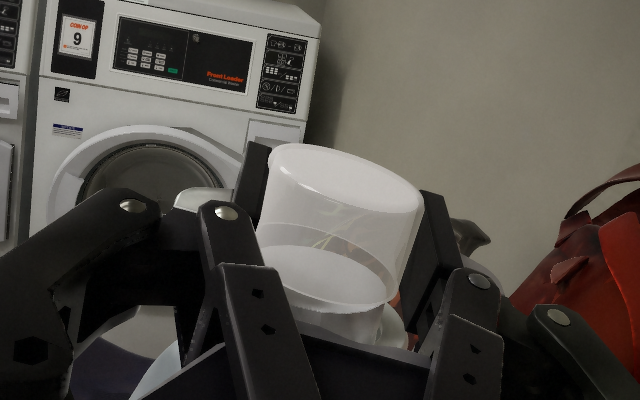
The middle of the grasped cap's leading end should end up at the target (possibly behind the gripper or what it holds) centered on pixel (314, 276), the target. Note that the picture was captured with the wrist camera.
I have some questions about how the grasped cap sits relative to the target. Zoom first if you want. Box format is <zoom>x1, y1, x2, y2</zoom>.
<zoom>210, 80, 440, 310</zoom>
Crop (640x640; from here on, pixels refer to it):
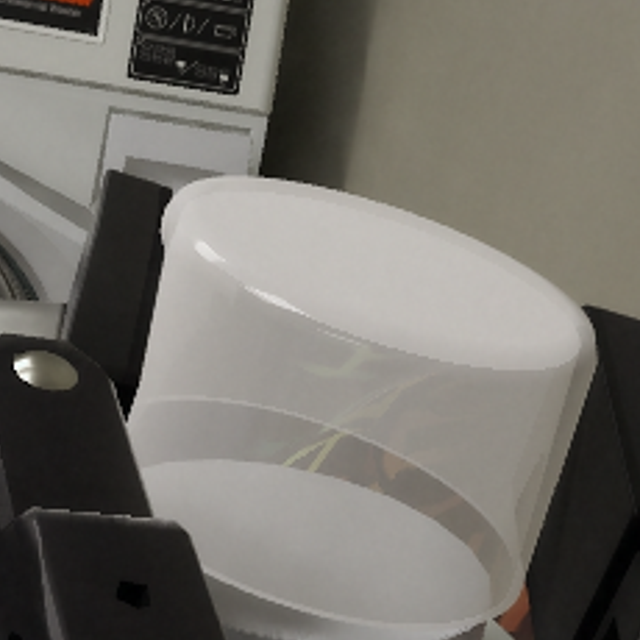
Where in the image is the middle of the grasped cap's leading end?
(305, 504)
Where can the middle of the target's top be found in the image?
(291, 545)
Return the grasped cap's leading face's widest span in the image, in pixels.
463 px
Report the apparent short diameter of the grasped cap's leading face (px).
186 px
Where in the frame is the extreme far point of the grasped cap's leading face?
(323, 423)
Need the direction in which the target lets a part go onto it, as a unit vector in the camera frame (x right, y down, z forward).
[-0.20, 0.93, 0.31]
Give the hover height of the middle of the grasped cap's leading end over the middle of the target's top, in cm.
0.29 cm
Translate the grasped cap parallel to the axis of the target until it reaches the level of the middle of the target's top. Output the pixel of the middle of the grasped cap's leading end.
(299, 530)
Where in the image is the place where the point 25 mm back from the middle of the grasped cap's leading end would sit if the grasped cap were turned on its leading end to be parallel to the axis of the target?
(358, 267)
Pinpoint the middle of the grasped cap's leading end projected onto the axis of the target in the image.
(296, 518)
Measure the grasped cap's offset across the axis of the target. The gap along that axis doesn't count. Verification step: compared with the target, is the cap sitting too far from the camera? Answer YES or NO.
YES
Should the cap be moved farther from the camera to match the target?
No
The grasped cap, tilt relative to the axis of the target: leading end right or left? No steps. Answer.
left
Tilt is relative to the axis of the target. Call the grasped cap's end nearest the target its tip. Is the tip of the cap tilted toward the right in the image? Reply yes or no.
no
